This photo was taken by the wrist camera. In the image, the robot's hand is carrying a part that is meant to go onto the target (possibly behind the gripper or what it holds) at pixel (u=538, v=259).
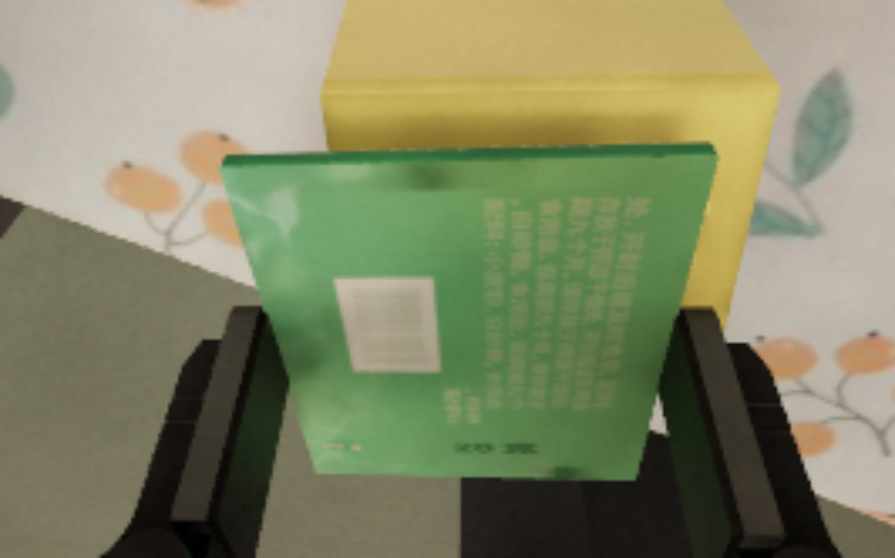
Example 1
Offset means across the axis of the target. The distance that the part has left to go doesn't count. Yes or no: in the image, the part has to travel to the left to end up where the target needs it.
No
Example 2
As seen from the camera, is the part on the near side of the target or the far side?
far
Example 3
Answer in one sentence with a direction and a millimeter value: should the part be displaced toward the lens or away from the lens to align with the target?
It should be displaced 11 mm toward the lens.
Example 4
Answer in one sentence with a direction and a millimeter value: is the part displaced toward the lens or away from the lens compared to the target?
It is displaced 11 mm away from the lens.
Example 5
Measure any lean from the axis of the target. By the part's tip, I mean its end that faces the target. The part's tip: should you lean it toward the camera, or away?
away
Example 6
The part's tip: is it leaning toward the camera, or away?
toward
